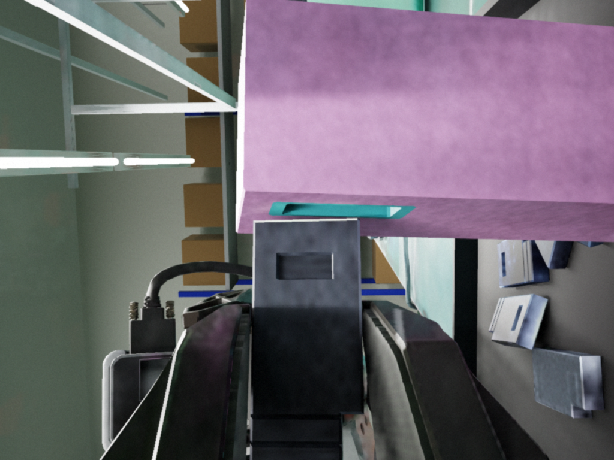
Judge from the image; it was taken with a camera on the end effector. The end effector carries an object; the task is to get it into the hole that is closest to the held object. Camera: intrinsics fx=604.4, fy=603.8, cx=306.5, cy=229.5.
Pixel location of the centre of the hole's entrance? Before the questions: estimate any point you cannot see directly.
[340, 210]
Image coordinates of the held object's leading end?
[307, 222]
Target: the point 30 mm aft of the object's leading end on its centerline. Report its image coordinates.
[308, 394]
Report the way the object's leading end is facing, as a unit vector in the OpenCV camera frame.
[0.00, -0.98, 0.20]
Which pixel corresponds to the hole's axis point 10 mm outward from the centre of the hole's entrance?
[341, 265]
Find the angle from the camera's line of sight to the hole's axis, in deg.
76.4°
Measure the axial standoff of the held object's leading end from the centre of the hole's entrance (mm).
2.3 mm
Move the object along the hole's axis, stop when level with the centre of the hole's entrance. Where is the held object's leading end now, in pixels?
[307, 210]
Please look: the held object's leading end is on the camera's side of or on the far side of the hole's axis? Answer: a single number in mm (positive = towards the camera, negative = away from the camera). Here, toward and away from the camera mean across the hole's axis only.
0.7
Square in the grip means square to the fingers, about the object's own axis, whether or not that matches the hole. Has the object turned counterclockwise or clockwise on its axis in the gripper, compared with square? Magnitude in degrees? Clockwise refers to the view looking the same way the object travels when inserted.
counterclockwise, 8.2°
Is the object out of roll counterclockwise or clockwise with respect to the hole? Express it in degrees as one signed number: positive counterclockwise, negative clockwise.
13.4
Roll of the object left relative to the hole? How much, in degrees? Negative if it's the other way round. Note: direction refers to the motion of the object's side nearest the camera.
13.4
